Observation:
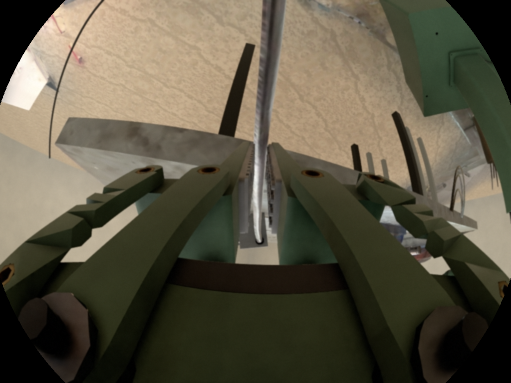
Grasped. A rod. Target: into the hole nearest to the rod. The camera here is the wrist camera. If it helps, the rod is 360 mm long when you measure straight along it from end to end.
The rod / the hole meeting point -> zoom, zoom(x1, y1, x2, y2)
zoom(210, 180, 310, 280)
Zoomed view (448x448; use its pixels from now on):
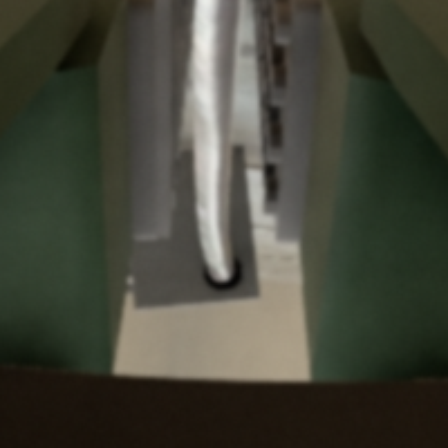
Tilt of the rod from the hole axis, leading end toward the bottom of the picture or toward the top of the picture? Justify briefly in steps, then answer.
Leading end at [221, 269]
50 mm back along its center line: [223, 229]
If it were straight, that would be at [220, 257]
The difference has a component of 28.6 px toward the top of the picture
At about 3.02 px/mm, that's 28.6 / 3.02 = 9.5 mm
Its rear end leans asin(9.5 / 50) = 11° that way, so its leading end points toward the bottom of the picture
So: down
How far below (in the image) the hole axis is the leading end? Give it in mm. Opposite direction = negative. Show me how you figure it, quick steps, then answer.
Leading end at [221, 269], hole at [223, 271]
Gap along the axis ≈ 1.6 mm
Pushed straight in, it lands at [221, 269]
Its miss has a component of 2.1 px toward the top of the picture
Scale that way ≈ 2.56 px/mm
Offset = 2.1 / 2.56 = 0.8 mm
So: -0.8
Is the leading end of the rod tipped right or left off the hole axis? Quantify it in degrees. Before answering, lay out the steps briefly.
Leading end at [221, 269]
50 mm back along its center line: [223, 229]
If it were straight, that would be at [220, 257]
The difference has a component of 3.3 px right
At about 3.06 px/mm, that's 3.3 / 3.06 = 1.1 mm
Its rear end leans asin(1.1 / 50) = 1° that way, so its leading end points left
So: left, 1°
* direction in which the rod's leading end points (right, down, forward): [0.01, 0.50, 0.86]
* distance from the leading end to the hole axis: 1.0 mm
